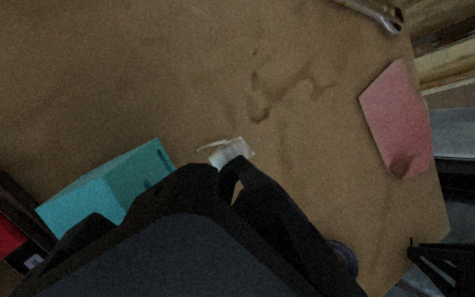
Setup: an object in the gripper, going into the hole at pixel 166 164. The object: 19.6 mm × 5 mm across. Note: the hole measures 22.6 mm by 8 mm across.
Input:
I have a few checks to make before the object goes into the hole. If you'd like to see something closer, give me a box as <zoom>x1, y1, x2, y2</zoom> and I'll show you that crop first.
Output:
<zoom>140, 120, 280, 260</zoom>
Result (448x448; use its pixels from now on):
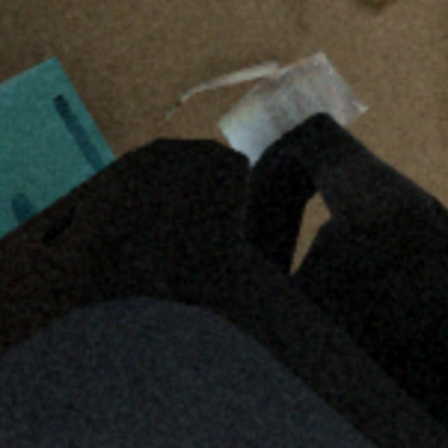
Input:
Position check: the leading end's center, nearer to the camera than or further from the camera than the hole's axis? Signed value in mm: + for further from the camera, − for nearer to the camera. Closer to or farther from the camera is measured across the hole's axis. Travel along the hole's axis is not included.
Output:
-9
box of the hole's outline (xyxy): [51, 92, 113, 192]
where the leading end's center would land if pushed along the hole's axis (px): (102, 214)
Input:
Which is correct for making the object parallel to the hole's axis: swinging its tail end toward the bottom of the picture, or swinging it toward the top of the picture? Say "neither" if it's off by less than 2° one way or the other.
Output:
down
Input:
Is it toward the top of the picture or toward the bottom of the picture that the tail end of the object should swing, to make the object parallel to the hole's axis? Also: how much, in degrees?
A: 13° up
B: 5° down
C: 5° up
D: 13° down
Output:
B
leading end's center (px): (234, 150)
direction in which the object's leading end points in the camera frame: [-0.85, 0.52, 0.01]
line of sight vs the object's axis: 82°
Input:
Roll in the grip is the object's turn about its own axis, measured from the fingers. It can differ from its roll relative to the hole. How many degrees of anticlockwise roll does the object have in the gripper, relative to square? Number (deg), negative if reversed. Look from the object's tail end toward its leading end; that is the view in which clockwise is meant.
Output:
-7
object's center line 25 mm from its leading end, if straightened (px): (346, 95)
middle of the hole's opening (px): (83, 141)
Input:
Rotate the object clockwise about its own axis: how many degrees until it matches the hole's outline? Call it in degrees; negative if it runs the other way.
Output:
+3
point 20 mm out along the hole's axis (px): (166, 101)
